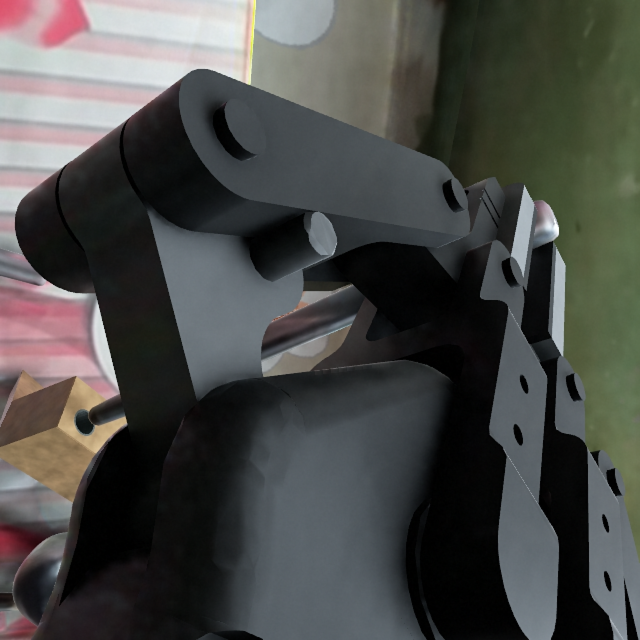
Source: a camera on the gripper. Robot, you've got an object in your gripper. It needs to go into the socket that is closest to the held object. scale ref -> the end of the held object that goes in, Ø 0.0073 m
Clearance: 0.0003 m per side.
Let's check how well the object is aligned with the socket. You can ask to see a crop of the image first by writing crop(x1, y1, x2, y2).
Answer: crop(60, 360, 160, 460)
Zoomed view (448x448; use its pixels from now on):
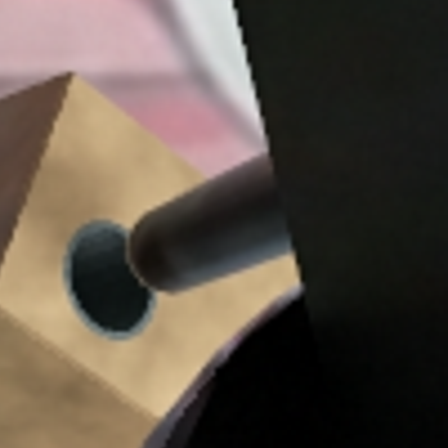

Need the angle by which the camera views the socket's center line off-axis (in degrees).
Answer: 47 deg

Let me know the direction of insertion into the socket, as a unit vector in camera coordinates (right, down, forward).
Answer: [-0.87, 0.32, 0.38]

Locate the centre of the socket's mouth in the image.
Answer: (111, 280)

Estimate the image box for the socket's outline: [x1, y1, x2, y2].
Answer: [69, 228, 151, 331]

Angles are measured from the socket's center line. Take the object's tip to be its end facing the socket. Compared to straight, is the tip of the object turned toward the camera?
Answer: No

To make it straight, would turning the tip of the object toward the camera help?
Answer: Yes

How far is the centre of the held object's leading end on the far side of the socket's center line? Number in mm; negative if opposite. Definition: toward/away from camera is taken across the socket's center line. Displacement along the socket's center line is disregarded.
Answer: -0.9

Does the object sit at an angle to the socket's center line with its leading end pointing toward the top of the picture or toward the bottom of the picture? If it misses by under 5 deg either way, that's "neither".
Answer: neither

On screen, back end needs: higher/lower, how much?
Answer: Lower, 3°

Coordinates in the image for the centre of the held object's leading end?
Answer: (155, 256)

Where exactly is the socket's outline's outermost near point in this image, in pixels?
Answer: (73, 293)

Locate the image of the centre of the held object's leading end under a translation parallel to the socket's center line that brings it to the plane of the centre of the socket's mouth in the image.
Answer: (100, 276)

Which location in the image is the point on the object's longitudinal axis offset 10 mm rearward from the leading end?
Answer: (244, 217)

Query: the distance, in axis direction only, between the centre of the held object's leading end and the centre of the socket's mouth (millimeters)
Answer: 5.6 mm
